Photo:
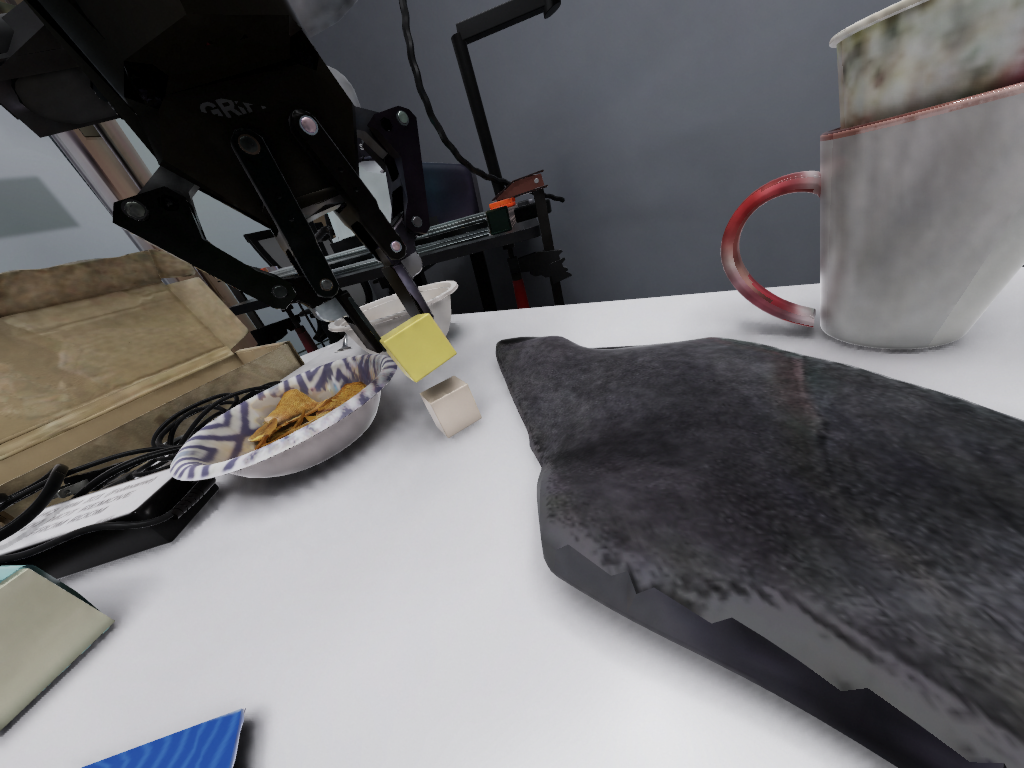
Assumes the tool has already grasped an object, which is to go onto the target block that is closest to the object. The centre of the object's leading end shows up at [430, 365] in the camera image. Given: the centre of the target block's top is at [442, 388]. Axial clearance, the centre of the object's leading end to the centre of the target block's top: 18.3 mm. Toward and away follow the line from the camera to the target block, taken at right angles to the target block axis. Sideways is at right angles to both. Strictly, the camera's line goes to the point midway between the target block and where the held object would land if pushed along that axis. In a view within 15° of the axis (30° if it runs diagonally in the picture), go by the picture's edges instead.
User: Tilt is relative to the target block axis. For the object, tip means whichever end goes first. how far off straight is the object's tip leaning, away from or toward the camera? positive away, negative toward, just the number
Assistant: -6°
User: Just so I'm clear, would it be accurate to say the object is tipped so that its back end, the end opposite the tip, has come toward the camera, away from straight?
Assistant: No
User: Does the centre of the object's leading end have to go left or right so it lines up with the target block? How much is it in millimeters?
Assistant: 1.3 mm right
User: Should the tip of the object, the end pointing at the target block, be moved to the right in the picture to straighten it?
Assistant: No
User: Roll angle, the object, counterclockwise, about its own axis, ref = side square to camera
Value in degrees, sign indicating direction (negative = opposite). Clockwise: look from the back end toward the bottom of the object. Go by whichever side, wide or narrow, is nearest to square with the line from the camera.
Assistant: 9
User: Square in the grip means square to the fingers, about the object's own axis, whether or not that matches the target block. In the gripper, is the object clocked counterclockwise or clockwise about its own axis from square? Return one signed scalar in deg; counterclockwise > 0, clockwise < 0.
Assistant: -6
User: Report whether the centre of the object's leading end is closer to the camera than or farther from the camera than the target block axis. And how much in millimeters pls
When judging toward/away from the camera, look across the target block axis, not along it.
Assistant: 2.2 mm closer
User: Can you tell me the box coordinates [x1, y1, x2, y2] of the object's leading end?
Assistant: [405, 350, 458, 383]
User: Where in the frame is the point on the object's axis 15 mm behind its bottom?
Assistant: [416, 345]
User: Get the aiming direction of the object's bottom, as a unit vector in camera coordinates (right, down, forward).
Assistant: [0.46, 0.79, 0.41]
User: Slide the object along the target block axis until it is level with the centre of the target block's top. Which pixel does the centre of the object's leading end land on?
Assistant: [441, 390]
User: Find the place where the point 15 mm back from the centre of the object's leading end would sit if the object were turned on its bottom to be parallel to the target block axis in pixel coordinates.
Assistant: [421, 343]
